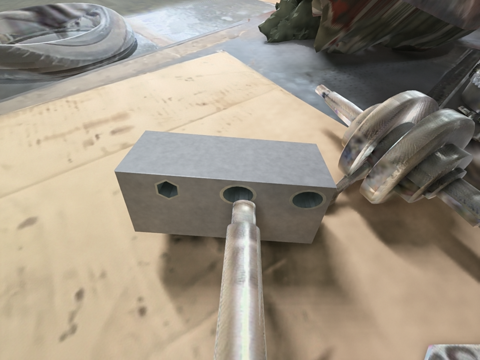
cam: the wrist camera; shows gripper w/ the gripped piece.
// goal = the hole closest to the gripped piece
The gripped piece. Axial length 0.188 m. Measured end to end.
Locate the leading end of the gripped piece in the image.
[244, 205]
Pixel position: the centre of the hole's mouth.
[238, 195]
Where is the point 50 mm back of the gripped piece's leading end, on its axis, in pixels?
[241, 301]
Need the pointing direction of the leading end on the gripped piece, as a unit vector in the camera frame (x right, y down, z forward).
[0.04, -0.65, 0.76]
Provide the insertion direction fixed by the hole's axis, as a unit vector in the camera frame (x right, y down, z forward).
[0.03, -0.62, 0.78]
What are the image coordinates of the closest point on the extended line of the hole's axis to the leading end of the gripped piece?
[237, 202]
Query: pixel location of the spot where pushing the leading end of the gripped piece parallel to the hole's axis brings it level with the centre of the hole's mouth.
[244, 198]
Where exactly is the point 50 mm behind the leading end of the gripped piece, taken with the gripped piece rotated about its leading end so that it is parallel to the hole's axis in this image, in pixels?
[242, 299]
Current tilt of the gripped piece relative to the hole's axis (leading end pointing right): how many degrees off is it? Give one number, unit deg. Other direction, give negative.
0.6
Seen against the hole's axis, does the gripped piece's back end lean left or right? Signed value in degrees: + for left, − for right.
0.6
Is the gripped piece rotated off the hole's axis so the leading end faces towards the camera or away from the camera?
towards
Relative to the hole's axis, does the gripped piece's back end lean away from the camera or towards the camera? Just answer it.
away
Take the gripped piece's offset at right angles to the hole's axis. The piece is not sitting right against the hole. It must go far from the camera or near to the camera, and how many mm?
Near to the camera, by 2 mm.
